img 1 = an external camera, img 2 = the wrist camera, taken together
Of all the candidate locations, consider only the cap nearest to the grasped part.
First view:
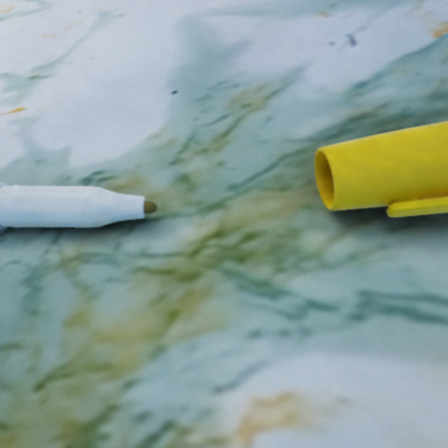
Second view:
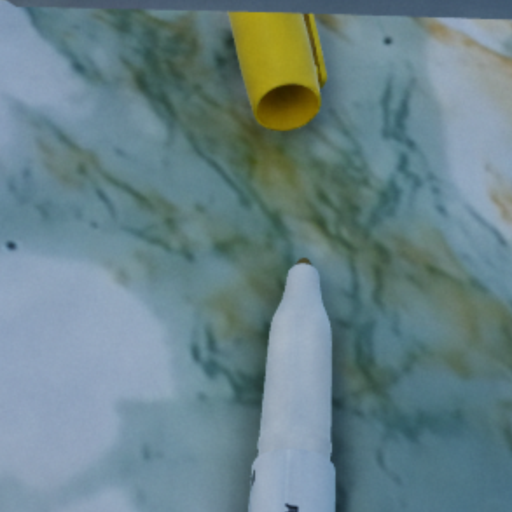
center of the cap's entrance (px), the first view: (324, 179)
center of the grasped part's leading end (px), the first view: (157, 207)
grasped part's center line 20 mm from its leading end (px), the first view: (58, 206)
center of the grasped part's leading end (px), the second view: (304, 258)
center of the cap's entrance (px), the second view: (287, 107)
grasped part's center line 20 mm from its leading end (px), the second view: (298, 379)
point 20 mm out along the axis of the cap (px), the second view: (310, 206)
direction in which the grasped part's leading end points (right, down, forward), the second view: [0.09, -0.79, 0.61]
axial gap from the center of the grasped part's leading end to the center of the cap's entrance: 27 mm
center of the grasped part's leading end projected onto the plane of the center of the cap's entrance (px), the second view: (273, 119)
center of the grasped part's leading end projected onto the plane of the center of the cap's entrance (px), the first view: (319, 182)
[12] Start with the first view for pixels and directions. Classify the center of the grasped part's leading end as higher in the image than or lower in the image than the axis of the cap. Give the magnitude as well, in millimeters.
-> 0 mm
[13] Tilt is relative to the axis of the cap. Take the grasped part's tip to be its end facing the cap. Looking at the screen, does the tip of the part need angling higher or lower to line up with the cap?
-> Higher
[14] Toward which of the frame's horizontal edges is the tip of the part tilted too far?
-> Toward the bottom edge
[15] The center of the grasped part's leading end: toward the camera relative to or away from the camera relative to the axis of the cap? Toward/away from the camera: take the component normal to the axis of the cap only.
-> away
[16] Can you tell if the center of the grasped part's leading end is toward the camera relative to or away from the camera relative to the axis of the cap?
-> away
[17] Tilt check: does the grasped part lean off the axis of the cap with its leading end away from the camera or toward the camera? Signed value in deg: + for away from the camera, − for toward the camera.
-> -8
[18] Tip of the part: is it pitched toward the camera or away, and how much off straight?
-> Toward, 8°
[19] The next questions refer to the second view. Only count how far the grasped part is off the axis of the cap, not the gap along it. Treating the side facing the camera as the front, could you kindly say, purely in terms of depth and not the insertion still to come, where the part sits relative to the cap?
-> Behind it
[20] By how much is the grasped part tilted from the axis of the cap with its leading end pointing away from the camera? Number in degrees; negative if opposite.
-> 4
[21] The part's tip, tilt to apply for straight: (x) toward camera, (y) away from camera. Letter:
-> x
